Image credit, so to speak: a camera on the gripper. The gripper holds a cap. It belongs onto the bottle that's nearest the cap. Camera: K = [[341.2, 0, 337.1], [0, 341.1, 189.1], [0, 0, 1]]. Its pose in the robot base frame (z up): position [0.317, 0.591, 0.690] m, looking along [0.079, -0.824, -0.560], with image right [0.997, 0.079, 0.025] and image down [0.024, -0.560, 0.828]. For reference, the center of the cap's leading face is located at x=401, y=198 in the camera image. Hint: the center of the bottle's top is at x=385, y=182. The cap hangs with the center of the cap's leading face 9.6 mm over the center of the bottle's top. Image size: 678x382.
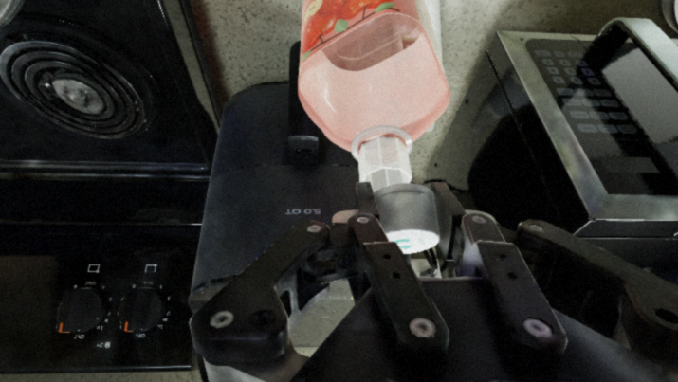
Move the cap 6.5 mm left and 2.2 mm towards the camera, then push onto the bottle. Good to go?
No. Tilt the cap's back end 3.5° towards the camera, pivoting on its leading end. Then make that move, and push it straight on.

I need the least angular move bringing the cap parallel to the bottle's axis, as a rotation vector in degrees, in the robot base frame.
[-4, 1, 0]

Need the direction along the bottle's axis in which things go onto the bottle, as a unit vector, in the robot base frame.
[0.00, 0.00, -1.00]

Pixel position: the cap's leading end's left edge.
x=369, y=202

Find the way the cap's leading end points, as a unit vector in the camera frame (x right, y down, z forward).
[-0.01, -0.86, 0.50]

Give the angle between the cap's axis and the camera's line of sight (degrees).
61.9°

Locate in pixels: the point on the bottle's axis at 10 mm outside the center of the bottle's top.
x=387, y=199

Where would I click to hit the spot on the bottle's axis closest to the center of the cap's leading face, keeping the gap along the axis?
x=387, y=198

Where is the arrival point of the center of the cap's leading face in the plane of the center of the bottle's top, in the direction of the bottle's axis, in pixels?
x=398, y=182
